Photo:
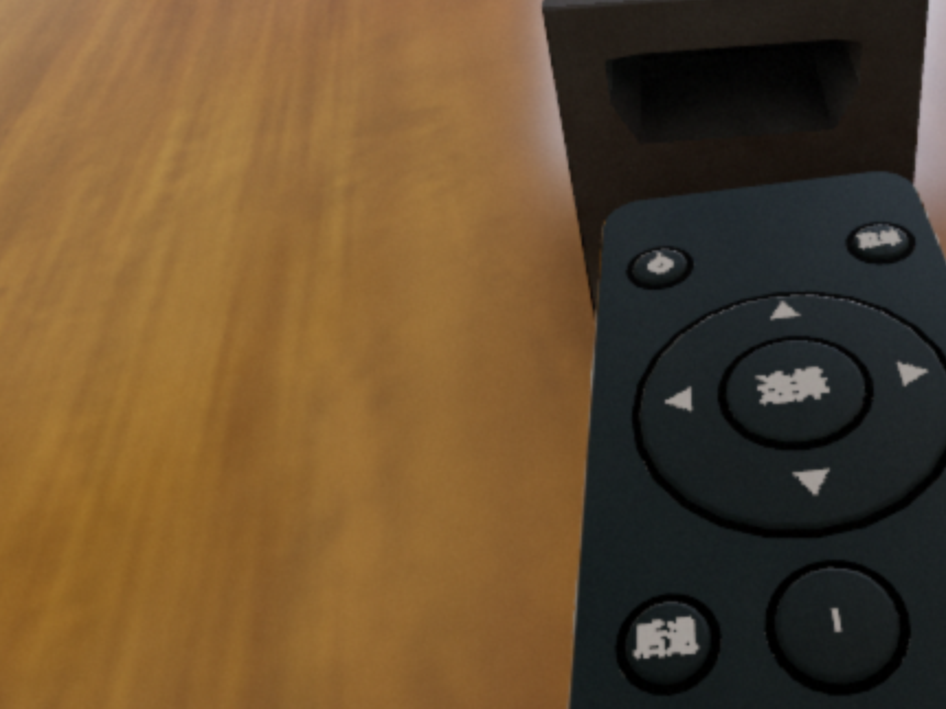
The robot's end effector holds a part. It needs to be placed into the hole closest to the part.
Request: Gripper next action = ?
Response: Swing the part's back end 2.3 degrees further from the camera, pivoting on its leading end. Twist it 3.2 degrees clockwise, as seen from its back end. Move the part 1 mm to the left. Then guide it straight in.

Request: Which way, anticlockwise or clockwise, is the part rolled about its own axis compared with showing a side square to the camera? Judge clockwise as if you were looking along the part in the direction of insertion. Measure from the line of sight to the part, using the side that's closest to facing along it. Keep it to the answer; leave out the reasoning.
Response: clockwise

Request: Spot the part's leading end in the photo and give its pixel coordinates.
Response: [760, 232]

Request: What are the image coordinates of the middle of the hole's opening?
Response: [734, 93]

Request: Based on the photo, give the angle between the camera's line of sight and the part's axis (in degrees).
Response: 36.4

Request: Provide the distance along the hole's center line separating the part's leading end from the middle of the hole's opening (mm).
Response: 34

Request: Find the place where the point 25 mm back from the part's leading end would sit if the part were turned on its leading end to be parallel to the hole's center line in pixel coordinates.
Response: [782, 383]

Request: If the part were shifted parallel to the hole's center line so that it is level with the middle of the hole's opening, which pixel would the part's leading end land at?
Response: [739, 93]
